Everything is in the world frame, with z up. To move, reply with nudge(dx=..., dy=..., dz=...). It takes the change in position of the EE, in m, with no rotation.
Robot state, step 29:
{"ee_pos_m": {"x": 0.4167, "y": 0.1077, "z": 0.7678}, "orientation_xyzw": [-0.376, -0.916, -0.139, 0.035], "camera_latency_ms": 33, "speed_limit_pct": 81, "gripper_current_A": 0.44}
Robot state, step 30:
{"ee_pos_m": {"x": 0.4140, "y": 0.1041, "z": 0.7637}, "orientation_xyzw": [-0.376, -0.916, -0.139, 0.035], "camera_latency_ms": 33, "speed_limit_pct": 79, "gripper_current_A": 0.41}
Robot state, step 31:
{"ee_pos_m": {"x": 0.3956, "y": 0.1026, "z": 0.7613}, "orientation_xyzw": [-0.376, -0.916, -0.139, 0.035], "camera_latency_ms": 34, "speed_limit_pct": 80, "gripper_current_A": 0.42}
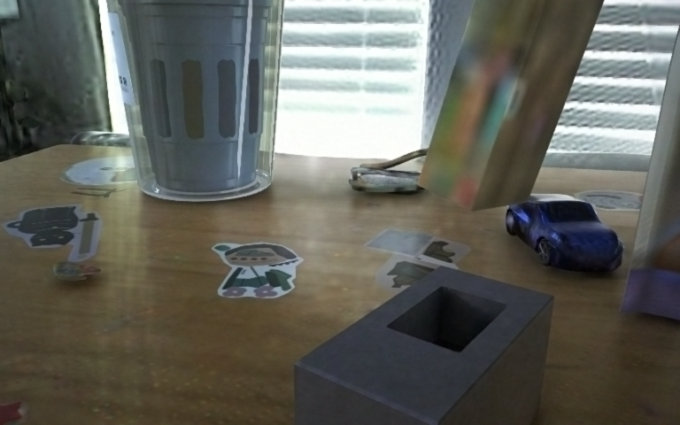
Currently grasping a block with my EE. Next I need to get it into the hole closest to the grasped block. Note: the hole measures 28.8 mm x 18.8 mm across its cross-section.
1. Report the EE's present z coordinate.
0.7613
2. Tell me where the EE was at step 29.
{"x": 0.4167, "y": 0.1077, "z": 0.7678}
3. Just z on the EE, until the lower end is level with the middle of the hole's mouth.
nudge(dx=0.0000, dy=0.0000, dz=-0.0308)
